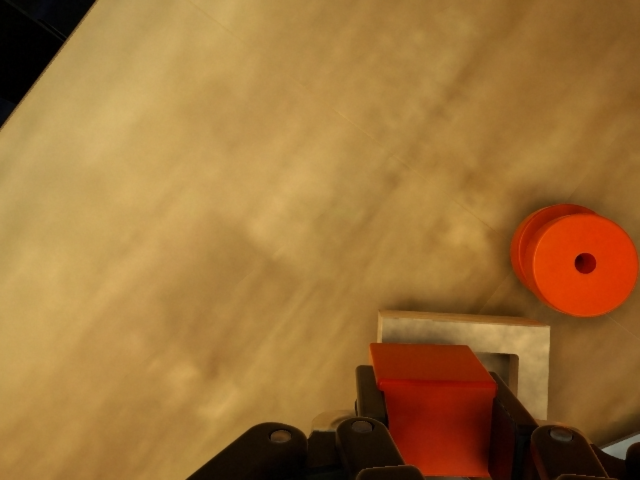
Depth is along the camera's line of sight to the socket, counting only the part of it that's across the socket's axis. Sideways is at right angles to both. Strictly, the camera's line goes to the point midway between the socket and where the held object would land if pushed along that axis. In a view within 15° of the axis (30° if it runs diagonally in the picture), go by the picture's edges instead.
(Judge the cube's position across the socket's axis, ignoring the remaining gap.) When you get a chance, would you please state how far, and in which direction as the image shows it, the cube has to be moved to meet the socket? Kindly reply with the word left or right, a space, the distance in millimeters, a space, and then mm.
right 9.5 mm

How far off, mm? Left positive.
9.5 mm

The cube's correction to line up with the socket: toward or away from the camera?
Away

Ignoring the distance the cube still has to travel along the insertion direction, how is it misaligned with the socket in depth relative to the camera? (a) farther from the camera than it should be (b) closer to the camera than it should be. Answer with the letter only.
b

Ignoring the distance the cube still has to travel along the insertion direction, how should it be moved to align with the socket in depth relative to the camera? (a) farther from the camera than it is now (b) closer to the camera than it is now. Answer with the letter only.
a

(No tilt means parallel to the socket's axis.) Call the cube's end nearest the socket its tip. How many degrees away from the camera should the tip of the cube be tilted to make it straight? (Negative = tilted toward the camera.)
8.9°

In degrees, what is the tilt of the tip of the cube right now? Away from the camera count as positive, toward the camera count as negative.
-8.9°
